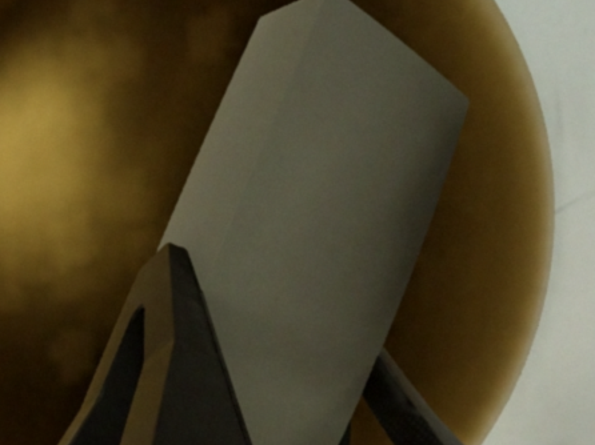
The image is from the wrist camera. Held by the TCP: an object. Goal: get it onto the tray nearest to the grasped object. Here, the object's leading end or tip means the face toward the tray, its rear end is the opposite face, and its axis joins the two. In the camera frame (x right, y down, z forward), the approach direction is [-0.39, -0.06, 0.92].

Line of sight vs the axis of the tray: 22.9 degrees
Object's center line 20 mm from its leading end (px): (306, 241)
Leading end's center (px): (262, 230)
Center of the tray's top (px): (240, 243)
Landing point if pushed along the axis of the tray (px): (239, 225)
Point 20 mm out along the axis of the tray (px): (268, 252)

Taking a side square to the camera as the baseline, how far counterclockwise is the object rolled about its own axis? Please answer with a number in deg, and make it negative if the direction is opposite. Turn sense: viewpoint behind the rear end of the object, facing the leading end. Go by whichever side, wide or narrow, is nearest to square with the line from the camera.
-11.4

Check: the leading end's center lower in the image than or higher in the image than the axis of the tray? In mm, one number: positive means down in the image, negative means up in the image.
-5.0

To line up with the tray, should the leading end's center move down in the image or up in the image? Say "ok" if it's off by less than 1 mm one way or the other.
Down
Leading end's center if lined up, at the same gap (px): (262, 250)

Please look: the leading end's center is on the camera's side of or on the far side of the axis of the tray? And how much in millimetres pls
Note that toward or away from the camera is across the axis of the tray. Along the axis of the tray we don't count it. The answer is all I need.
1.5 mm to the camera's side

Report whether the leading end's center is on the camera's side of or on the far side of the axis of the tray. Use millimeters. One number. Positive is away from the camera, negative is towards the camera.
-1.5

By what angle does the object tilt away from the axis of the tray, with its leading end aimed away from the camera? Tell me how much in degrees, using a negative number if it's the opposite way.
-6.4
